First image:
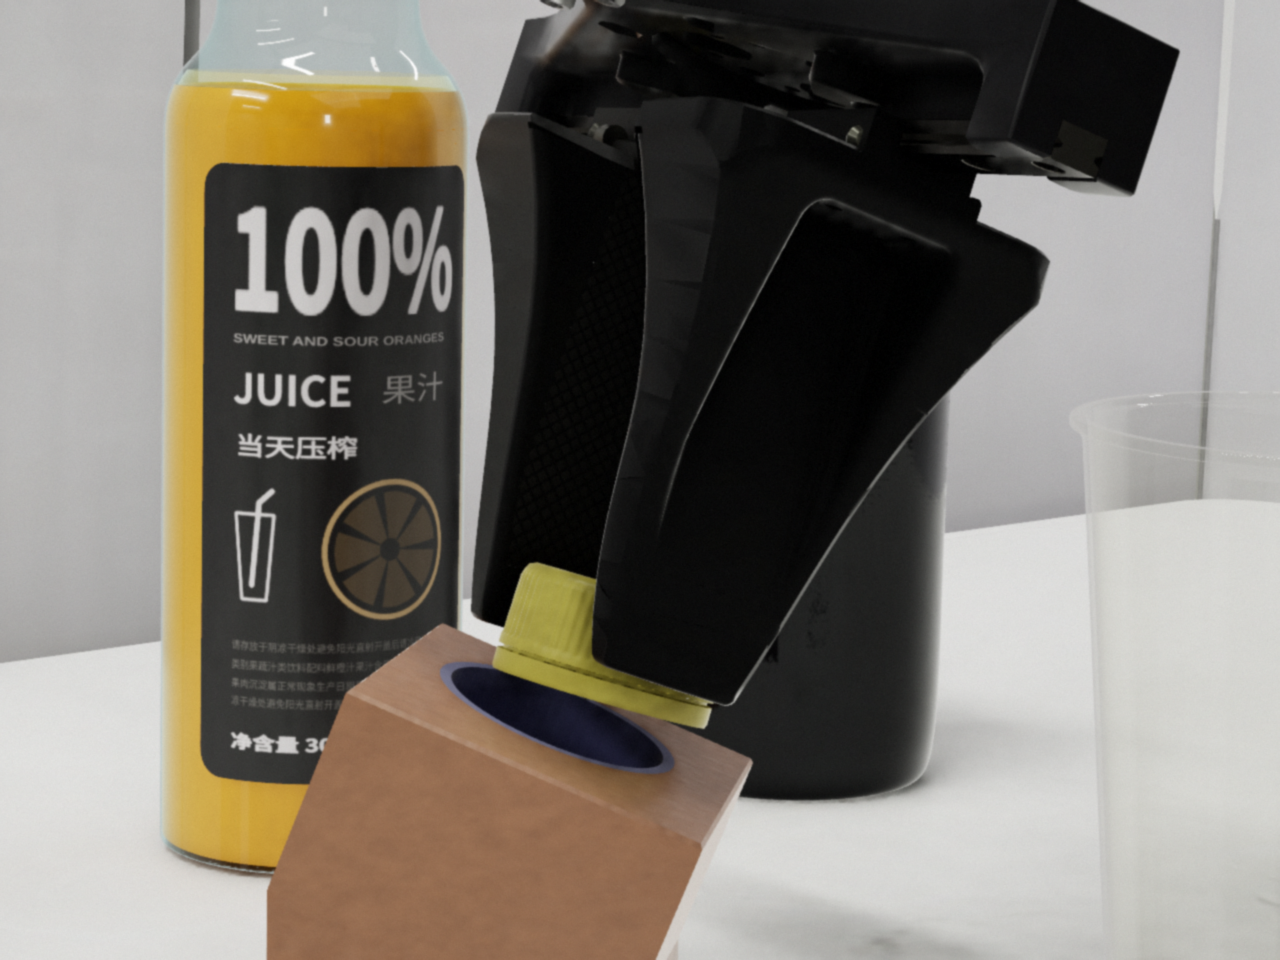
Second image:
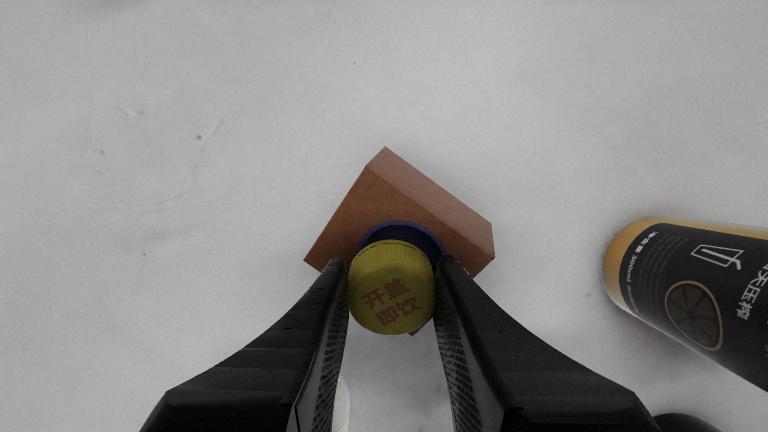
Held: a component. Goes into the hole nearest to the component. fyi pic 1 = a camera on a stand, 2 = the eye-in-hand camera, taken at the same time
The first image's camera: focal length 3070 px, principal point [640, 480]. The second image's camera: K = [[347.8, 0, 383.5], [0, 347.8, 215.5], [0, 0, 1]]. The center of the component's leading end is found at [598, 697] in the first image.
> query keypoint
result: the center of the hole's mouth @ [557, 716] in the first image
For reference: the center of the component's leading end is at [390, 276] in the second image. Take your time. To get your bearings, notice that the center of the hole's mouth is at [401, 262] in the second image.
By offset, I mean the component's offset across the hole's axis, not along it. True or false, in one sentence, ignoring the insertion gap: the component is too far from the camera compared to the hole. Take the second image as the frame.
True, it is too far from the camera.

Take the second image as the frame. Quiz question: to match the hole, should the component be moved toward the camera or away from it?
Toward it

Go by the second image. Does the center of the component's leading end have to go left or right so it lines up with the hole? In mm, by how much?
2.1 mm right

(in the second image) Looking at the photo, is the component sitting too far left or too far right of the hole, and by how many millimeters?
Too far left, 2.1 mm

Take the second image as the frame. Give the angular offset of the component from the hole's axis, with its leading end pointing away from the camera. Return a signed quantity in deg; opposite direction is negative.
4

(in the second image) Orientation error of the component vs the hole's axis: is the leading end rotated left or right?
Left

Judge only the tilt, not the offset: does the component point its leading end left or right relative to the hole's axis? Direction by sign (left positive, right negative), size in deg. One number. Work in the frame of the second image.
12

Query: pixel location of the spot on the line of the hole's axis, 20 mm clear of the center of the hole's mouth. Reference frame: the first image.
[611, 585]

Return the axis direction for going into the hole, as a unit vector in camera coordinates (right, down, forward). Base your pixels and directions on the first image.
[-0.38, 0.91, 0.16]

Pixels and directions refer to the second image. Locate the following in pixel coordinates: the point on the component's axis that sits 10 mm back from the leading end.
[391, 292]

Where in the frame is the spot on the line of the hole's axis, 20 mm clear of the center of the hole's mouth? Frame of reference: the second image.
[390, 294]

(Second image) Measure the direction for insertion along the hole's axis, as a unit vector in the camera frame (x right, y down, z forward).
[0.22, -0.40, 0.89]

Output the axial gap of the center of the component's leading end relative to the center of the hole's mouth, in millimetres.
5.1

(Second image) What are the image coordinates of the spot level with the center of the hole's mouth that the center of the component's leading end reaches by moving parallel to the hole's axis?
[393, 268]

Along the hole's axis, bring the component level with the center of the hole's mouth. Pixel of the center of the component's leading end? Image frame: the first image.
[584, 730]

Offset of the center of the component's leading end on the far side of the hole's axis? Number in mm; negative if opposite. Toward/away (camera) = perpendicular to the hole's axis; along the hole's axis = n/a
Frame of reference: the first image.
-1.2
